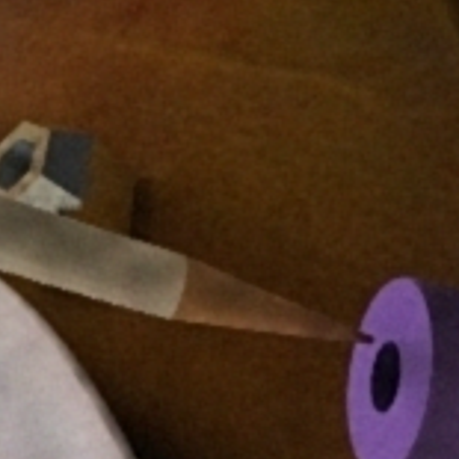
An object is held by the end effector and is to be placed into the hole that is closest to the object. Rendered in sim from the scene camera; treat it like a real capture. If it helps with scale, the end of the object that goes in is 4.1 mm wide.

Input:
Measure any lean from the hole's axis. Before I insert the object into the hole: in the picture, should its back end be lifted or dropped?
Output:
Dropped
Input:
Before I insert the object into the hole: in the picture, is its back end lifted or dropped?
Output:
Lifted
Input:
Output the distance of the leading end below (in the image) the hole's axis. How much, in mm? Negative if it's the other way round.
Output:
-3.4
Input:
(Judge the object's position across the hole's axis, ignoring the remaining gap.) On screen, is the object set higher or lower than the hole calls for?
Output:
higher
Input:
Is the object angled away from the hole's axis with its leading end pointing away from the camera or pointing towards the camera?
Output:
away
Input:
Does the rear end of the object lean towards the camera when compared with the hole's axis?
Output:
yes
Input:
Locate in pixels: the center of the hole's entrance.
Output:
(385, 376)
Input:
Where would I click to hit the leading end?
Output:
(372, 340)
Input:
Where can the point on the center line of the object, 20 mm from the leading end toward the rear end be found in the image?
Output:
(184, 288)
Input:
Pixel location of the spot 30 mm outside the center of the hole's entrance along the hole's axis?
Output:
(84, 323)
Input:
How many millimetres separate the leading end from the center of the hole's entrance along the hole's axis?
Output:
1.8 mm
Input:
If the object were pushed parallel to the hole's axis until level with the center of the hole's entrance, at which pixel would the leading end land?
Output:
(389, 343)
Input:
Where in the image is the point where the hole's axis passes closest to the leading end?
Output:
(368, 374)
